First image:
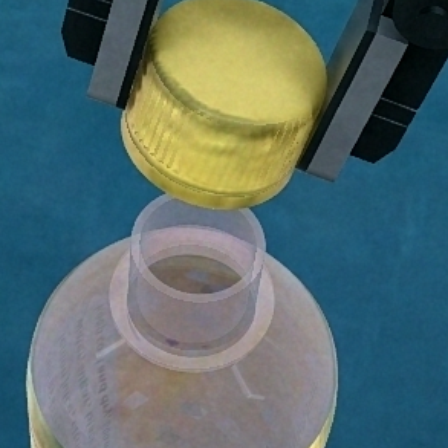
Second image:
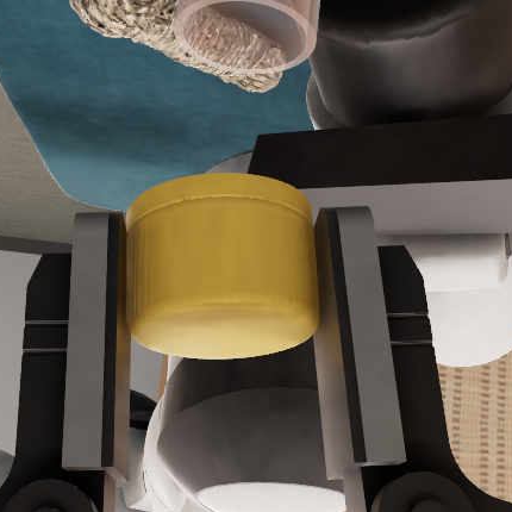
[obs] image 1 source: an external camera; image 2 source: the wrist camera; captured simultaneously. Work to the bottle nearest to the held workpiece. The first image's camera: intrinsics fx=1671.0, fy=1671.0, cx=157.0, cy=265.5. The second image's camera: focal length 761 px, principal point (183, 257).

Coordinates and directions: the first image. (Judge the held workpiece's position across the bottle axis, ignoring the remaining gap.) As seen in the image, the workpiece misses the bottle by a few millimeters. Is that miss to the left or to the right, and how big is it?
To the left, 0.6 mm
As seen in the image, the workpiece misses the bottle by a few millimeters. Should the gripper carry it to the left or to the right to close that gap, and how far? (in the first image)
To the right, 0.6 mm
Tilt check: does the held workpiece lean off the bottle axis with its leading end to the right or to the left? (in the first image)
left
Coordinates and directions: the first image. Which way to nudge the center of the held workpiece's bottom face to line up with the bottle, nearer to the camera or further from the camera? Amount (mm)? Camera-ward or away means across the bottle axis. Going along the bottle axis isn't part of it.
nearer, 0.2 mm
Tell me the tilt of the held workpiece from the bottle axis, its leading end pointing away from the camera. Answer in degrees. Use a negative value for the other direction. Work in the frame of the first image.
-6.8
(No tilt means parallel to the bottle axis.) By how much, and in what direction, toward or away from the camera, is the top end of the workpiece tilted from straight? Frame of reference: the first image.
6.8° away from the camera
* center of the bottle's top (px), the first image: (198, 243)
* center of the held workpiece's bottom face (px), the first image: (209, 137)
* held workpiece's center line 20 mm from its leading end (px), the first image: (240, 57)
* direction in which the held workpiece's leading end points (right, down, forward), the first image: [-0.22, 0.58, 0.78]
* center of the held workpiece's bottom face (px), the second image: (219, 218)
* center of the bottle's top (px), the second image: (244, 38)
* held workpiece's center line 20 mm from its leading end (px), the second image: (223, 334)
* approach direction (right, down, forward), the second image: [0.13, -0.96, 0.26]
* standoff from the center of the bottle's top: 33.7 mm
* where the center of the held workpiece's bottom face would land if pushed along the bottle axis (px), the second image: (240, 37)
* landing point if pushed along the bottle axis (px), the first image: (195, 242)
